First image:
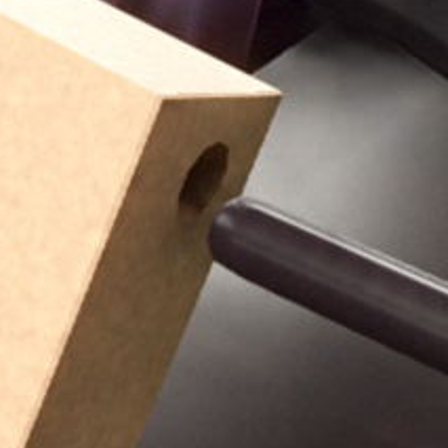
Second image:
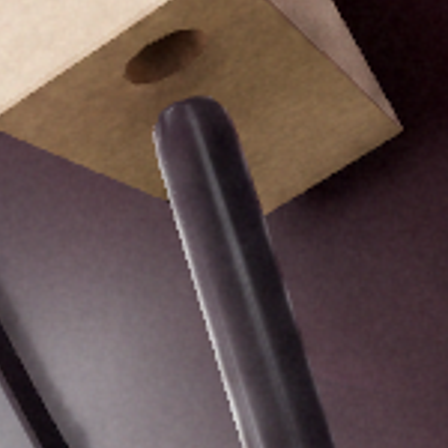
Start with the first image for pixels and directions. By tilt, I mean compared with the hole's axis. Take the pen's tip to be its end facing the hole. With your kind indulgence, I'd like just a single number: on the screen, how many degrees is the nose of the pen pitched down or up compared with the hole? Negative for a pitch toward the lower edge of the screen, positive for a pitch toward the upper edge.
-3°
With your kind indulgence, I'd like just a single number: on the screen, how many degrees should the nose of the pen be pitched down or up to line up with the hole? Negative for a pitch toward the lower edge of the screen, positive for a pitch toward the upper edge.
+3°
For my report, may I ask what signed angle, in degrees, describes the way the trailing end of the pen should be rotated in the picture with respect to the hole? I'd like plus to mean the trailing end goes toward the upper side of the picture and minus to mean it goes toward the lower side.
-3°
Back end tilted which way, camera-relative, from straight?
Toward the camera.
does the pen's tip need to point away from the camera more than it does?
no
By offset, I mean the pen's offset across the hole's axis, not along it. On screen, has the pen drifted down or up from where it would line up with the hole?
Down
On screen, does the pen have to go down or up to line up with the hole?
Up
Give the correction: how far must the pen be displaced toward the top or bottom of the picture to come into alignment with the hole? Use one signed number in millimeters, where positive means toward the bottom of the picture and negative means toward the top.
-3 mm
